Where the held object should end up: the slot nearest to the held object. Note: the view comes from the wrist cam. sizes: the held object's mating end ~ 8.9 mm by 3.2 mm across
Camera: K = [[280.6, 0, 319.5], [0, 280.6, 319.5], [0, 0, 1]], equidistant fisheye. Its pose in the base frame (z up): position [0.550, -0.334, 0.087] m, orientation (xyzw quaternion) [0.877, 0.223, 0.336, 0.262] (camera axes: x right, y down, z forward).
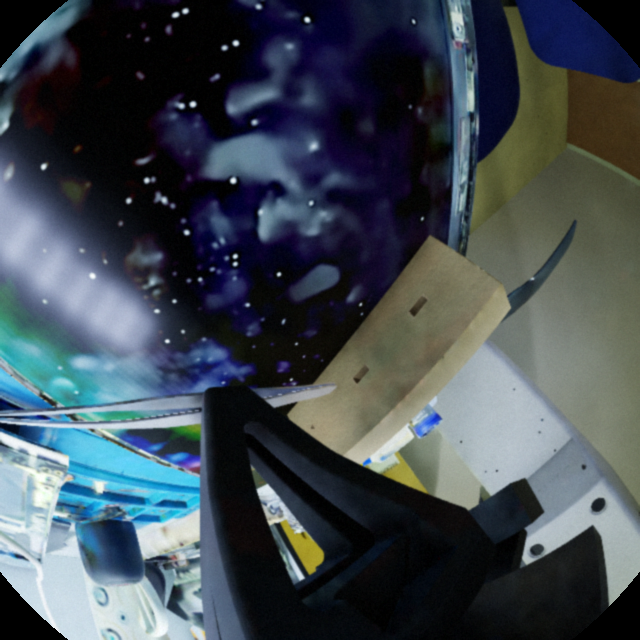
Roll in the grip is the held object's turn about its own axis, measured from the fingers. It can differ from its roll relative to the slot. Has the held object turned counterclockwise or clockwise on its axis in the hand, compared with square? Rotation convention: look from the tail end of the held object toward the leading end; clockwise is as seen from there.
Clockwise
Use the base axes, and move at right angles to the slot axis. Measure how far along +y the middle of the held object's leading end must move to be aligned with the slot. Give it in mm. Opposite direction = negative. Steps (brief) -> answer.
Move toward the bottom of the picture ≈ -7.2 mm, along [0.00, -0.73, 0.68]
Move to the far side ≈ -3.1 mm, along [0.00, -0.68, -0.73]
y: -7.2 × -0.73 + -3.1 × -0.68 = 7.4 mm
Answer: 7.4
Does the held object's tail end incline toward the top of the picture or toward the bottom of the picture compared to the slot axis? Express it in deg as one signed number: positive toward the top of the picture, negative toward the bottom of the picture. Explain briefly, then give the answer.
Leading end at [332, 387]
50 mm back along its center line: [228, 404]
If it were straight, that would be at [227, 379]
The difference has a component of 25.0 px toward the bottom of the picture
At about 3.18 px/mm, that's 25.0 / 3.18 = 7.9 mm
Its tail end leans asin(7.9 / 50) = 9° that way, so its leading end points toward the top of the picture
Answer: -9
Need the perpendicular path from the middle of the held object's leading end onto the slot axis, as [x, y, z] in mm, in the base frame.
[0.0, 7.4, -2.6]
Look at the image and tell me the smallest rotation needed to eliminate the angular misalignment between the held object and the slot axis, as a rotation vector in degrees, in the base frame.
[0, -7, -6]
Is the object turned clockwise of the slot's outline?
Yes.
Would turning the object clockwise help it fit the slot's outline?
No.
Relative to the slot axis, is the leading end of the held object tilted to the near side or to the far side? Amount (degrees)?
Far side, 1°
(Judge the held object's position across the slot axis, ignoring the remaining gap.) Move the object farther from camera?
No
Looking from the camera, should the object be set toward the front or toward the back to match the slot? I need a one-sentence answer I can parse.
It should be set toward the front.
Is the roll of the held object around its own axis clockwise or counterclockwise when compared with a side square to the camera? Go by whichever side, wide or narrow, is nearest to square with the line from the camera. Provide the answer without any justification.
Counterclockwise
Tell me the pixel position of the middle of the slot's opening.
[361, 374]
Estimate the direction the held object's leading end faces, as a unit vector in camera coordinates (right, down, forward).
[0.67, 0.06, 0.74]
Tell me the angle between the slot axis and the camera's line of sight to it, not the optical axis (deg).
35°
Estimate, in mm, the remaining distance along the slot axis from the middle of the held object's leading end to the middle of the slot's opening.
16.4 mm
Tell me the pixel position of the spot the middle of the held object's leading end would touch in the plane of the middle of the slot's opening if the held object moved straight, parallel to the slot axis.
[354, 388]
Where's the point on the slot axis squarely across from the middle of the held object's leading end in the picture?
[339, 371]
